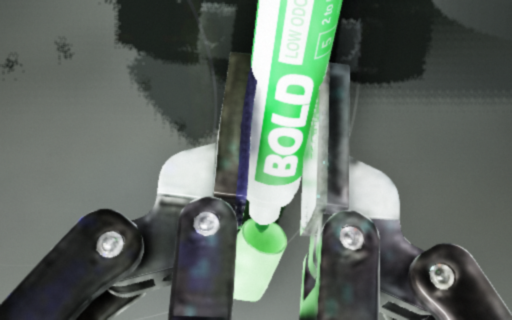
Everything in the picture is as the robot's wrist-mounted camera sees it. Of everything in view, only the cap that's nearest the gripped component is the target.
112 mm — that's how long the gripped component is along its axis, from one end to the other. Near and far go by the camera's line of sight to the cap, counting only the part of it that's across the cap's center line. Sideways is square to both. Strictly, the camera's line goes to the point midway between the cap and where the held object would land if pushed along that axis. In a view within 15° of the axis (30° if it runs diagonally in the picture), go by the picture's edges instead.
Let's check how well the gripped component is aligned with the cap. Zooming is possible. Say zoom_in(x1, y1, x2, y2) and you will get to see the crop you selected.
zoom_in(220, 160, 360, 300)
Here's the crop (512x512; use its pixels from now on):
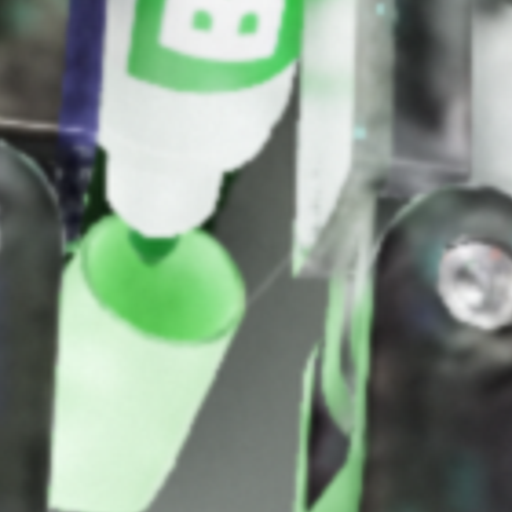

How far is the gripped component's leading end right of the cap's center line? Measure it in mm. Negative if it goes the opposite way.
-1.7

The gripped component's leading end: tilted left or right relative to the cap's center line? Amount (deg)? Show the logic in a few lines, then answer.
Leading end at [149, 259]
20 mm back along its center line: [177, 98]
If it were straight, that would be at [232, 97]
The difference has a component of 48.9 px left
At about 12.74 px/mm, that's 48.9 / 12.74 = 3.8 mm
Its tail end leans asin(3.8 / 20) = 11° that way, so its leading end points right
Answer: right, 11°

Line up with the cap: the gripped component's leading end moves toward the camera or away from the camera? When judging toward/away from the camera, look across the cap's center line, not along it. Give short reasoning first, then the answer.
Leading end at [149, 259], cap at [163, 276]
Gap along the axis ≈ 3.1 mm
Pushed straight in, it lands at [138, 282]
Its miss has a component of 16.8 px toward the camera
Scale that way ≈ 8.28 px/mm
Offset = 16.8 / 8.28 = 2.0 mm
Answer: away

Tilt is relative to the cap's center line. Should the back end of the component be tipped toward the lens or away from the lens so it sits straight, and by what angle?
Away from the lens, 7°

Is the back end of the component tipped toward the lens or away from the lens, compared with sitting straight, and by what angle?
Toward the lens, 7°
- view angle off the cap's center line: 45°
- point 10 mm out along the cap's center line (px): [203, 200]
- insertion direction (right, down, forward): [-0.32, 0.71, 0.62]
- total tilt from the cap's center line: 13°
